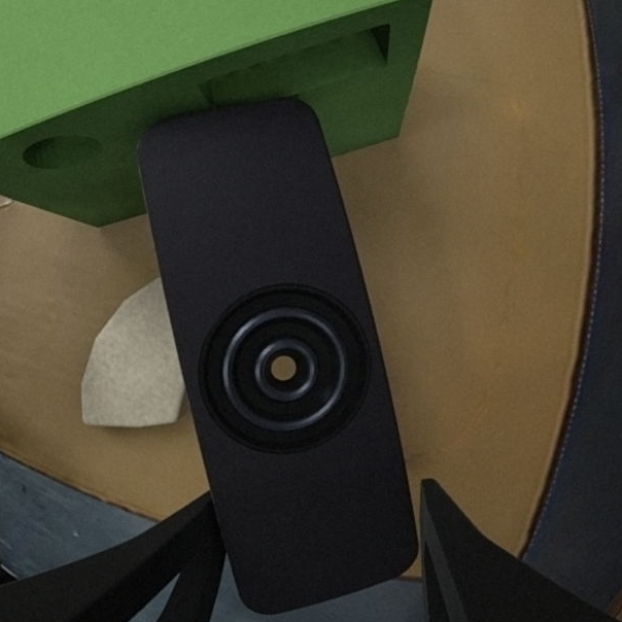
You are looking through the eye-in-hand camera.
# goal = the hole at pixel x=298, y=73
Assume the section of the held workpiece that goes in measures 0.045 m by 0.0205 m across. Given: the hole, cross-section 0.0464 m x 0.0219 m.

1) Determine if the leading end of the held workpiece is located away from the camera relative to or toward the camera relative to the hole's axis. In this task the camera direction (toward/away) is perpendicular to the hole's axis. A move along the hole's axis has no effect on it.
away
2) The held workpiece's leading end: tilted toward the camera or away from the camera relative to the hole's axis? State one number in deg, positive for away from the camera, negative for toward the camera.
-1.7
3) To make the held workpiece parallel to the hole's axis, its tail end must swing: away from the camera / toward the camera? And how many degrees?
1.7 degrees toward
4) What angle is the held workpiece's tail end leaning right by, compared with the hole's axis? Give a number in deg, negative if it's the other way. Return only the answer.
-0.5
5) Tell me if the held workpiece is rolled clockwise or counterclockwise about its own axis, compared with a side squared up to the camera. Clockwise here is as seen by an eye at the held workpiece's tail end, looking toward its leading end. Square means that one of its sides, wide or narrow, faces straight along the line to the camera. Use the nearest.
clockwise
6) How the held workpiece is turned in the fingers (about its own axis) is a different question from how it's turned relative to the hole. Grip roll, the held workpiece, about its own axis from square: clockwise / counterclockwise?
clockwise
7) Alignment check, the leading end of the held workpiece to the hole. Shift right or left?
right
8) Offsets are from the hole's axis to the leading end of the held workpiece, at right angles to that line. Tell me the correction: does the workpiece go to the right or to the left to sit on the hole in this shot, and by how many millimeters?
To the right, 21.9 millimeters
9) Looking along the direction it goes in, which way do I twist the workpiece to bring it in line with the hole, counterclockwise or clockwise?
Twist it 16.3° counterclockwise.
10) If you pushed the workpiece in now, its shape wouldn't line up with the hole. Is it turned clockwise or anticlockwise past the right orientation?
It's turned clockwise past it.
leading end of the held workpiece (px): (220, 120)
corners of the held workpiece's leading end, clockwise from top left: (144, 119), (296, 90), (284, 121), (152, 148)
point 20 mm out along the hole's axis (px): (324, 149)
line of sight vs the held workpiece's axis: 68.1 degrees
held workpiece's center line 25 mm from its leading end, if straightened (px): (244, 213)
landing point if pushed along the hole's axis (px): (219, 113)
